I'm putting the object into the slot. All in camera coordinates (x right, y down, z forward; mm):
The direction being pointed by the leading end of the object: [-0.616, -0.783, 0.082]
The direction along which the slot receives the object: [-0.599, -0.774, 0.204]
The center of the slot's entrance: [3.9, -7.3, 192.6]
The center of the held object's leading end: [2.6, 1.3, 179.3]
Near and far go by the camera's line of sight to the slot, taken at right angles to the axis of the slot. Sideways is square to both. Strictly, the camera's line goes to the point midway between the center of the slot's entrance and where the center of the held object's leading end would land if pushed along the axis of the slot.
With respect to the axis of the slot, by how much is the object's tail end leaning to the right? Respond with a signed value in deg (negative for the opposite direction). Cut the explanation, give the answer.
0
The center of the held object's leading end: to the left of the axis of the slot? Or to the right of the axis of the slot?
Left
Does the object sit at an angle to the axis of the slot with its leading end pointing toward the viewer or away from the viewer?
Toward
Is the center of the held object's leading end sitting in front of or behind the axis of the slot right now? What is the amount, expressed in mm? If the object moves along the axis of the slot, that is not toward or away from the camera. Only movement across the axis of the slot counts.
12.0 mm in front
